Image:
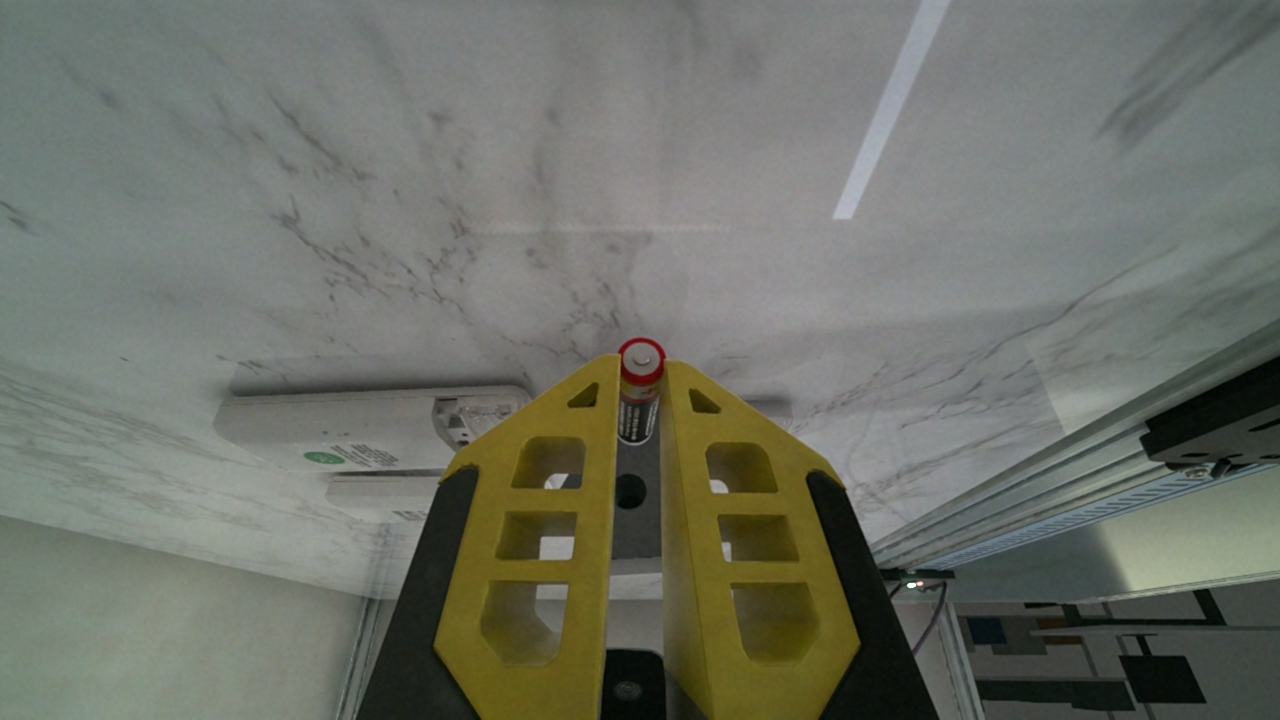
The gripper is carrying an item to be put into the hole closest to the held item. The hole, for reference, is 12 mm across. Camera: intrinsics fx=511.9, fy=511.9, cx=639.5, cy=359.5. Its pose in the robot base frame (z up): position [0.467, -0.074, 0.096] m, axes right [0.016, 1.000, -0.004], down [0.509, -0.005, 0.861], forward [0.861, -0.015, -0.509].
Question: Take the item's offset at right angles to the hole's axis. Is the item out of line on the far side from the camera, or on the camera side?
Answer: On the far side from the camera, 6.4 mm.

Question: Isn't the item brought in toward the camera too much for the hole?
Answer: No

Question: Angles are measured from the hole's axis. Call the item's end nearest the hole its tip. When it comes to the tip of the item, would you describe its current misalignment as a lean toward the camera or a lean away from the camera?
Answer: Away

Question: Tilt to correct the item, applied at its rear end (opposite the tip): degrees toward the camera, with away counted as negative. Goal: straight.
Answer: -5°

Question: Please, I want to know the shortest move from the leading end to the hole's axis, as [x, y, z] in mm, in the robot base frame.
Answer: [0.0, -2.6, 6.7]

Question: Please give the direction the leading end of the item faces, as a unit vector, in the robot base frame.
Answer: [1.00, -0.06, -0.08]

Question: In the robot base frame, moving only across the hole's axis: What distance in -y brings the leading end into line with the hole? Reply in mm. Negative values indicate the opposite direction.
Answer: 2.6

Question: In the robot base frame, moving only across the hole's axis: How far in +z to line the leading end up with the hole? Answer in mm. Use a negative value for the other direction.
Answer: 6.7

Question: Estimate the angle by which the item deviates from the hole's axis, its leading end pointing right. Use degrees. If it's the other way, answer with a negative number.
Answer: -3

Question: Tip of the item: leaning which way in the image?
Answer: Left

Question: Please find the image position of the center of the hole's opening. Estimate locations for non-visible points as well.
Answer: [628, 491]

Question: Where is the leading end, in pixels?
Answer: [633, 428]

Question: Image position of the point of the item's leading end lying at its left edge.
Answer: [615, 429]

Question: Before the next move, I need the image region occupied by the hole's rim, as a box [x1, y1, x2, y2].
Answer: [610, 473, 646, 509]

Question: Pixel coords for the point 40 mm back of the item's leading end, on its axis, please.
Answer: [640, 365]

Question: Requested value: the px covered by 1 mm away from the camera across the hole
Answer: 3.0

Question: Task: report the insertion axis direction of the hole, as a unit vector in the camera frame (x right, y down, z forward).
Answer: [0.02, 0.51, 0.86]

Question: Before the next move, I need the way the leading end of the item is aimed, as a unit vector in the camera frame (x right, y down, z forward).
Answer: [-0.05, 0.44, 0.90]

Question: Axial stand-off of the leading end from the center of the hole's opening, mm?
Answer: 36.7 mm

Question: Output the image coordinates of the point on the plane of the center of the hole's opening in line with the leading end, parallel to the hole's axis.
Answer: [636, 471]

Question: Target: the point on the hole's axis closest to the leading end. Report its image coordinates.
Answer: [623, 451]
